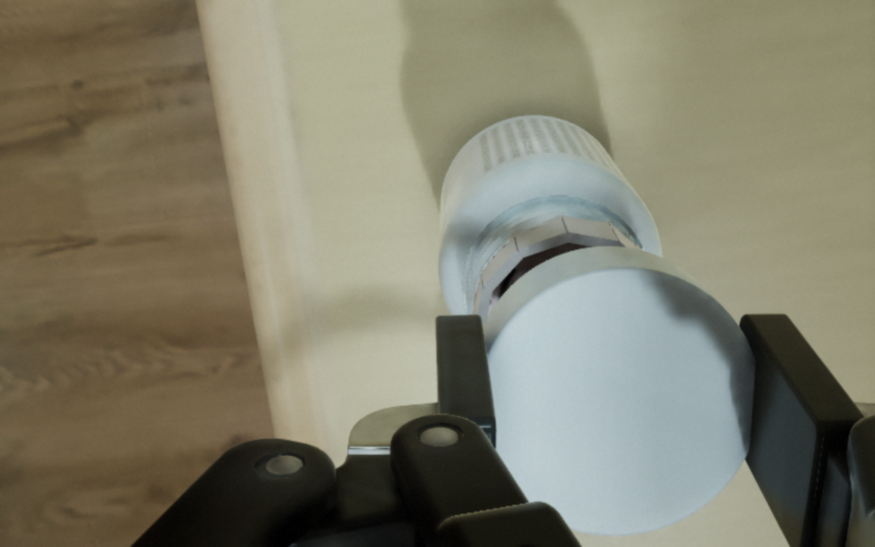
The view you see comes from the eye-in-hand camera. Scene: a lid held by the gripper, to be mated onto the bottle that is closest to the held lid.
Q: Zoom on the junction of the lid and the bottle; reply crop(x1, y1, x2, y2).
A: crop(390, 50, 810, 470)
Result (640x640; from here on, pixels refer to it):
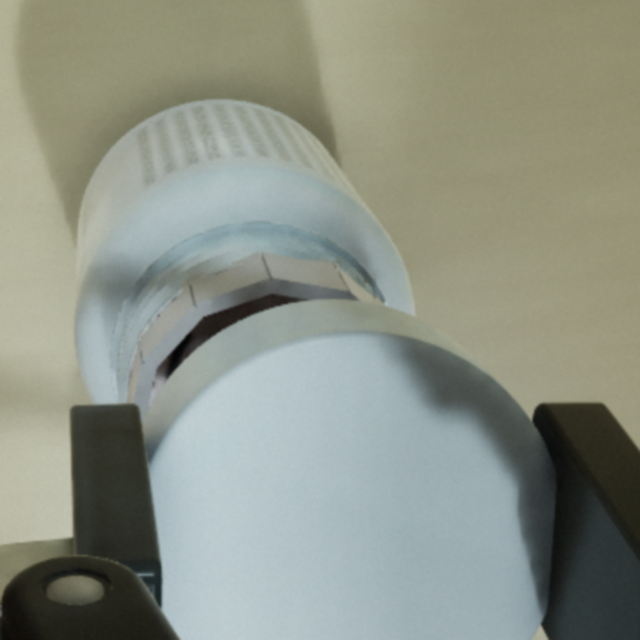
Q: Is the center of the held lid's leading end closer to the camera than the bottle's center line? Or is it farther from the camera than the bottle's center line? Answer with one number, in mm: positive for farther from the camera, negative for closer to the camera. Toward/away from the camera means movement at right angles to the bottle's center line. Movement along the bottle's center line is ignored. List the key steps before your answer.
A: Leading end at (325, 493), bottle at (278, 422)
Gap along the axis ≈ 25.4 mm
Pushed straight on, it lands at (295, 411)
Its miss has a component of 4.4 px closer to the camera
Scale that way ≈ 7.33 px/mm
Offset = 4.4 / 7.33 = 0.6 mm
=> -0.6
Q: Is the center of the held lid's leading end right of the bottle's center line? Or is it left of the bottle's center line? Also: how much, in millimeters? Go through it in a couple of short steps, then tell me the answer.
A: Leading end at (325, 493), bottle at (278, 422)
Gap along the axis ≈ 25.4 mm
Pushed straight on, it lands at (295, 411)
Its miss has a component of 19.4 px right
Scale that way ≈ 7.92 px/mm
Offset = 19.4 / 7.92 = 2.4 mm
=> 2.4 mm right
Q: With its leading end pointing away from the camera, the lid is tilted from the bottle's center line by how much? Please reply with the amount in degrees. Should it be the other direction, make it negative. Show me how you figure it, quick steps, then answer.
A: If it were straight, the lid would be seen about 25° from end-on
It's seen about 20° from end-on
Its tail end leans 25 - 20 = 5° closer to the camera, so its leading end points farther from the camera
=> 5
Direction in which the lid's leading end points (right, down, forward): [0.01, -0.21, 0.98]
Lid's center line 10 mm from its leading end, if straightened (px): (338, 532)
